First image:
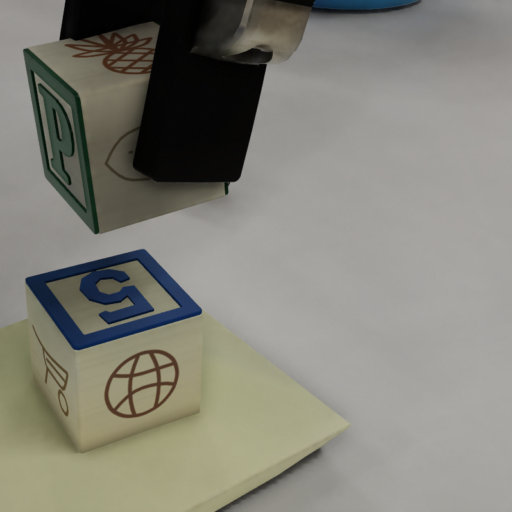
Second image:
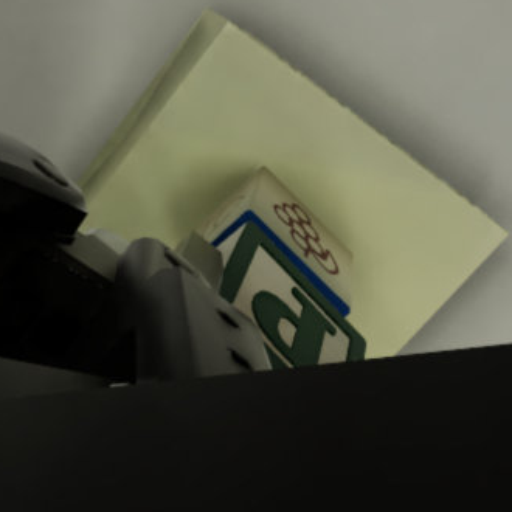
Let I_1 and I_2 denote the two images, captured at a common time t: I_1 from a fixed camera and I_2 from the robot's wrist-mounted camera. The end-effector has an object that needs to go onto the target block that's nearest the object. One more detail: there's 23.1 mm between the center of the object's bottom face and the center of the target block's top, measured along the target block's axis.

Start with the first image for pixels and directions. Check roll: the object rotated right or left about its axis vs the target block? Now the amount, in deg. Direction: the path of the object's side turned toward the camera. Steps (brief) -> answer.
Across its leading end, its midline runs from [68, 205] to [196, 169]
Matched to the target block, that would run from [69, 206] to [196, 168]
So it's rolled about 2° left
Answer: 2° left
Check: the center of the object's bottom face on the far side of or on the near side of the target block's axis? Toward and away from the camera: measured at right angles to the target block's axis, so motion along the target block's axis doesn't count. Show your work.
The first image: leading end at [134, 186], target block at [112, 293]
The second image: leading end at [248, 327], target block at [248, 306]
Let g be the gap along the axis, d the offset away from the first image's camera, and s the offset to the right in the first image
s ≈ 5.4 mm
In the first image it looks 22.5 mm out along the axis: 0.83 g + 0.55 d - 0.01 s = 22.5
In the second image it looks 3.5 mm out along the axis: 0.46 g - 0.73 d - 0.51 s = 3.5
Solving: g = 23.2 mm, d = 6.0 mm
Answer: far side
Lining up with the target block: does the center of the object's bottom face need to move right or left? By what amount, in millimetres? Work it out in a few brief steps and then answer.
Leading end at [134, 186], target block at [112, 293]
Gap along the axis ≈ 23.1 mm
Pushed straight on, it lands at [136, 278]
Its miss has a component of 24.5 px right
Scale that way ≈ 4.57 px/mm
Offset = 24.5 / 4.57 = 5.4 mm
Answer: 5.4 mm left
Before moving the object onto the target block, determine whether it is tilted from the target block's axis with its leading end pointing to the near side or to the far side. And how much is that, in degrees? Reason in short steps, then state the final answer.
If it were straight, the object would be seen about 63° from end-on
It's seen about 62° from end-on
Its back end leans 63 - 62 = 1° to the near side, so its leading end points to the far side
Answer: 1° to the far side
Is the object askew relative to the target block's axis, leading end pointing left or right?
right
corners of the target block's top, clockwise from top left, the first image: [22, 278], [144, 247], [204, 310], [74, 348]
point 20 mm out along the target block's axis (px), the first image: [109, 213]
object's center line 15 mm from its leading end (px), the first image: [127, 122]
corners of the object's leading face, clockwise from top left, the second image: [135, 314], [250, 217], [368, 341], [247, 429]
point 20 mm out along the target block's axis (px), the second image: [235, 355]
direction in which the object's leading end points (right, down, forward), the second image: [0.21, -0.27, 0.94]
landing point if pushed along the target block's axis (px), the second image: [262, 272]
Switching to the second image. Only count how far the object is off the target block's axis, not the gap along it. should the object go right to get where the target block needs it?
no
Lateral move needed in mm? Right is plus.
-1.0 mm
